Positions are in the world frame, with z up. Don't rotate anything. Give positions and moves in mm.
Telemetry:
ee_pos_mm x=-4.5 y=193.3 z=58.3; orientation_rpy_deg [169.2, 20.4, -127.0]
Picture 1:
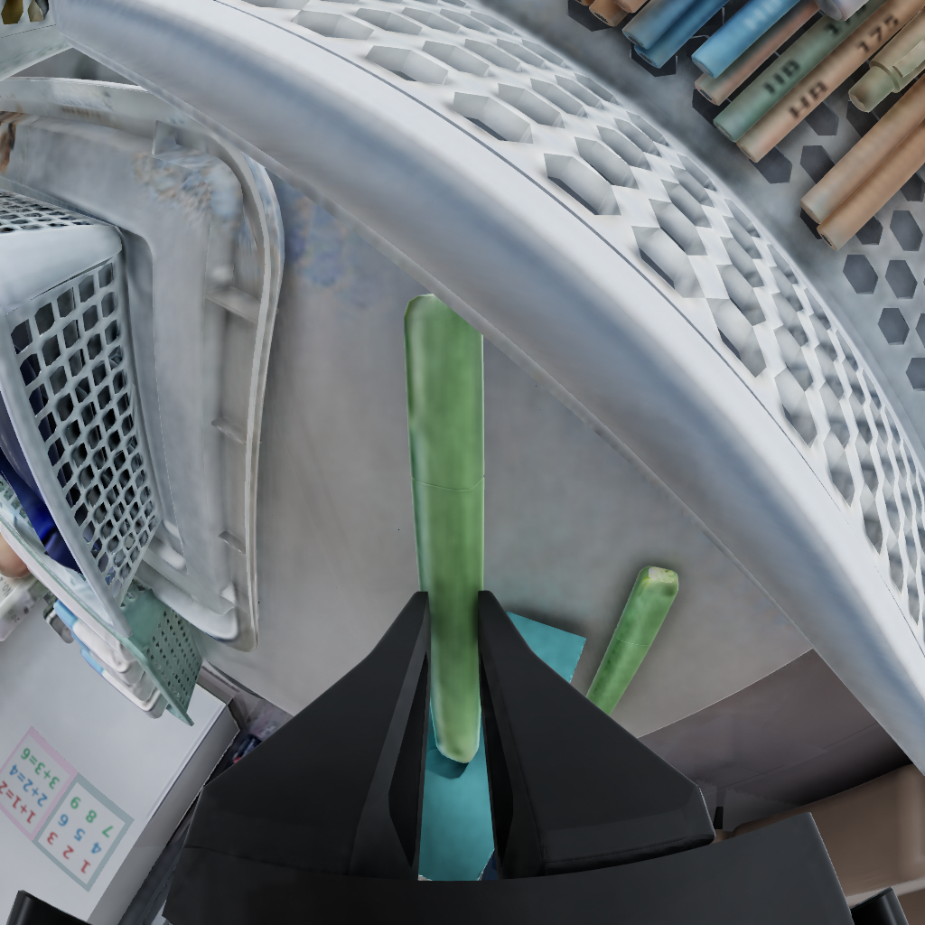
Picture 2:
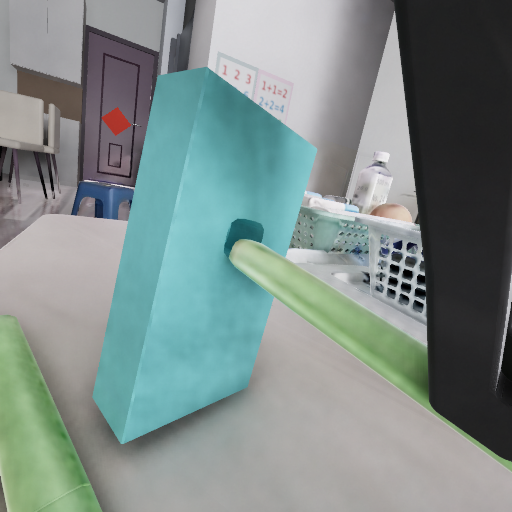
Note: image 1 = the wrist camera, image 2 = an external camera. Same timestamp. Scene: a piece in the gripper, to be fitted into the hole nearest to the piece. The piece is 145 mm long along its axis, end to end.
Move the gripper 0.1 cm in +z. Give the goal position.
x=-4.5 y=193.3 z=59.3
